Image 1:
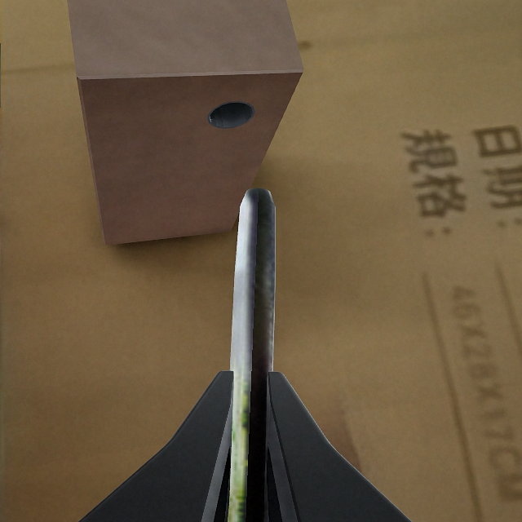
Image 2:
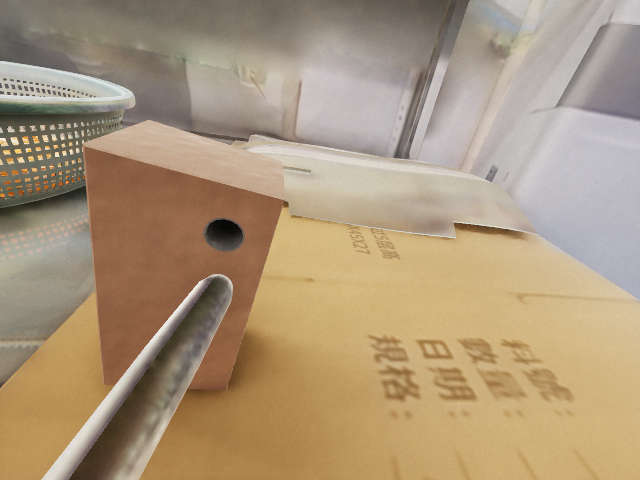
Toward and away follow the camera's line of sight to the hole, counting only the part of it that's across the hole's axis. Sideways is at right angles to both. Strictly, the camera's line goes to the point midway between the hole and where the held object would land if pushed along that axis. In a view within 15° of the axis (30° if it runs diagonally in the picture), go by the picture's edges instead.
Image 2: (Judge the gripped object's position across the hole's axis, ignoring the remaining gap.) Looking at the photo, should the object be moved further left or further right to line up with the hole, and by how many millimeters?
Further left, 2.6 mm
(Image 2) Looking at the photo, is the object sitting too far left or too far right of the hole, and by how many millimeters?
Too far right, 2.6 mm
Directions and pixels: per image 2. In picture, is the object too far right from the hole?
Yes
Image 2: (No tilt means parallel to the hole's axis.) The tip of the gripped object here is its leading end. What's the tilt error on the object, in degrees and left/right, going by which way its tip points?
13° right
